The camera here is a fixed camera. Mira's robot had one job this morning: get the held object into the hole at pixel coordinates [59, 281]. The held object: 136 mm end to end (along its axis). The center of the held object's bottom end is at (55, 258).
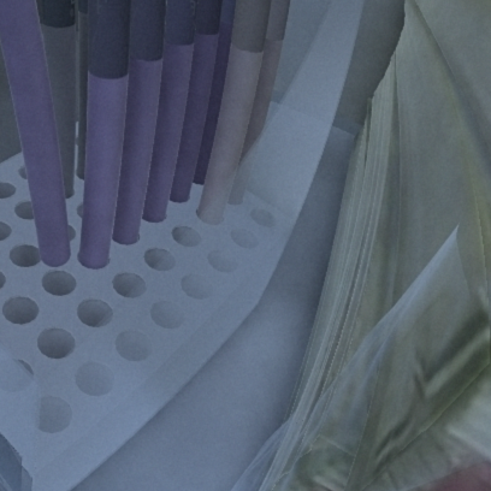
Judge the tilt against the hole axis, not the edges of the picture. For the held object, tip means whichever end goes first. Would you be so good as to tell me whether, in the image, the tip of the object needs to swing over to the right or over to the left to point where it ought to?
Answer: It needs to swing 6° over to the left.
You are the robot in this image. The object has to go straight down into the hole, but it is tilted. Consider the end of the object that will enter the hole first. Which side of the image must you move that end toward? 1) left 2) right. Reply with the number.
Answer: 1
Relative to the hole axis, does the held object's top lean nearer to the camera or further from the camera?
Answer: Further
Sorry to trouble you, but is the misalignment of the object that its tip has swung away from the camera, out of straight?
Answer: No
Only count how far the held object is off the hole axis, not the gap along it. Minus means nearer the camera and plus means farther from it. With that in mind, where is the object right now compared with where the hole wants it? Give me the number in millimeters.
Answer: +6 mm
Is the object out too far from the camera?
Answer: Yes
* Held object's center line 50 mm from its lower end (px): (30, 89)
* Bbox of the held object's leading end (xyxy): [40, 247, 71, 269]
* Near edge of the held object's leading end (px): (55, 269)
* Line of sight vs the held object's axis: 46°
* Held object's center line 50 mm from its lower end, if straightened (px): (57, 92)
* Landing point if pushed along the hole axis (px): (55, 266)
